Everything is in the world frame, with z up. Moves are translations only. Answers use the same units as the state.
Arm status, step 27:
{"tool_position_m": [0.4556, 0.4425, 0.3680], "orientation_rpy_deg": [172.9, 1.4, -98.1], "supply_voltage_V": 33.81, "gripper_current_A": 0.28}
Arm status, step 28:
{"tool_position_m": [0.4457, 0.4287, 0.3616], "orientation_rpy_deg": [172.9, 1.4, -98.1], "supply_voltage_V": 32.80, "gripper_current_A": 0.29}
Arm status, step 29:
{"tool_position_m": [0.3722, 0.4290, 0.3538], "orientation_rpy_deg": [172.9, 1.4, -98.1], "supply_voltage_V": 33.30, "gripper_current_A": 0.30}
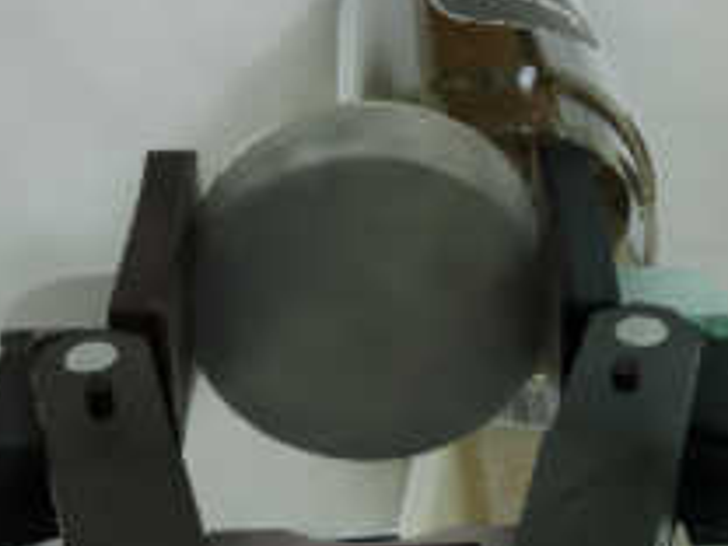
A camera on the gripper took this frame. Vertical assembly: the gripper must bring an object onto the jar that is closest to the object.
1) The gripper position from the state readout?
[0.3722, 0.4290, 0.3538]

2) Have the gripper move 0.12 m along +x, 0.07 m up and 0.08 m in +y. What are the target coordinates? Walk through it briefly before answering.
Now at [0.3722, 0.4290, 0.3538]
Move by [0.1200, 0.0800, 0.0700]
x: 0.3722 + 0.1200 = 0.4922
y: 0.4290 + 0.0800 = 0.5090
z: 0.3538 + 0.0700 = 0.4238
Answer: [0.4922, 0.5090, 0.4238]

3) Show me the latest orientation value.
[172.9, 1.4, -98.1]

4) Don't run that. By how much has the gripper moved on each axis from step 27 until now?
[-0.0834, -0.0135, -0.0142]
